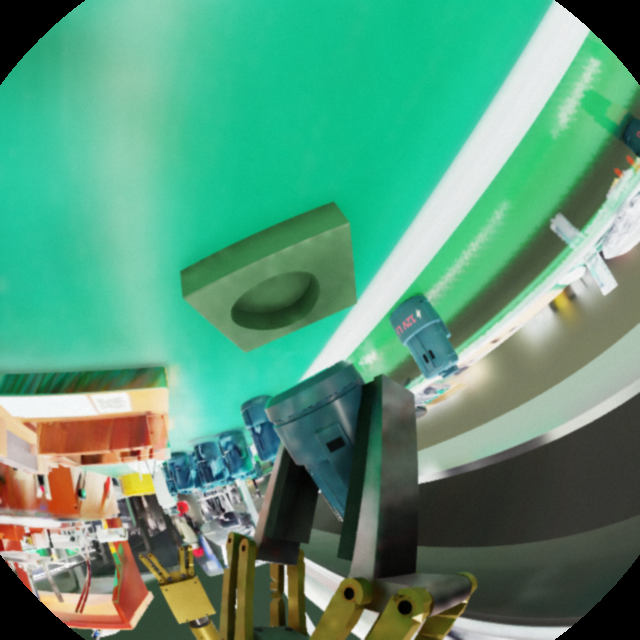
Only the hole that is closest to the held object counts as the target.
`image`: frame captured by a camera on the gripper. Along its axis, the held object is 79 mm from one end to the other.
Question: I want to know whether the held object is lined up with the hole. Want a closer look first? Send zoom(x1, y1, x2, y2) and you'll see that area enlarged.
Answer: zoom(150, 210, 460, 520)
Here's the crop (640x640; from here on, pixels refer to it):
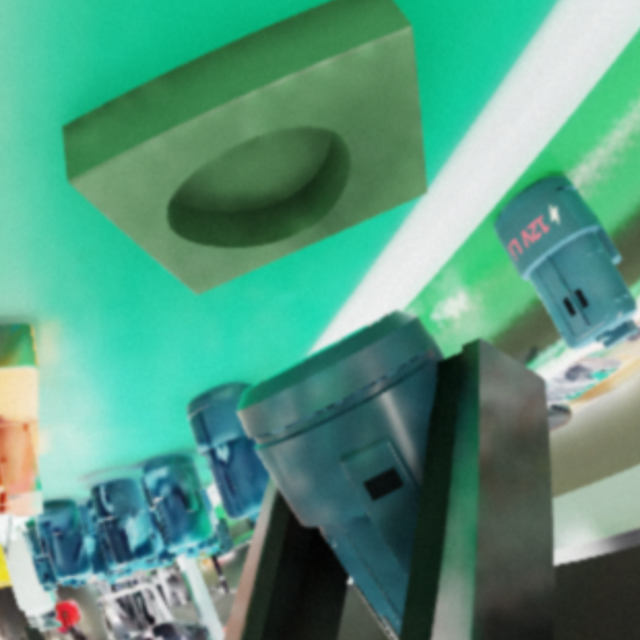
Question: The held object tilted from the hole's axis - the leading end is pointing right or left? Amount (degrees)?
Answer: 6° left
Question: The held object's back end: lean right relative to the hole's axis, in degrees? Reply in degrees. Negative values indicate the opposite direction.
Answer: 6
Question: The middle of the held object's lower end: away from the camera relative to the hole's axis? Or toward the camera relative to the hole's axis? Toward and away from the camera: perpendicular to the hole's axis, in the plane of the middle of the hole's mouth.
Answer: Away
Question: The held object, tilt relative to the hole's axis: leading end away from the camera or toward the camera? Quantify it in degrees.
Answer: 18° toward
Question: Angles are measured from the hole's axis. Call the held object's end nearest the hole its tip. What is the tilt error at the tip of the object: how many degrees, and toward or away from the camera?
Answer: 18° toward the camera
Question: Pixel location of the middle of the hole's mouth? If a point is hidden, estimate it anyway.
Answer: (265,196)
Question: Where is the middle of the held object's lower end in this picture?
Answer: (322,349)
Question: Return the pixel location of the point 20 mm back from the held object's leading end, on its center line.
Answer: (366,428)
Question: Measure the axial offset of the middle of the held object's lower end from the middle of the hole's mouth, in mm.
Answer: 40.6
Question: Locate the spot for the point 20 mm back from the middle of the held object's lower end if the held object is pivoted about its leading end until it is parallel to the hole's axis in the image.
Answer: (357,433)
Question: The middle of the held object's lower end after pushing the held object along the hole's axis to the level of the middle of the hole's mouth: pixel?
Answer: (264,202)
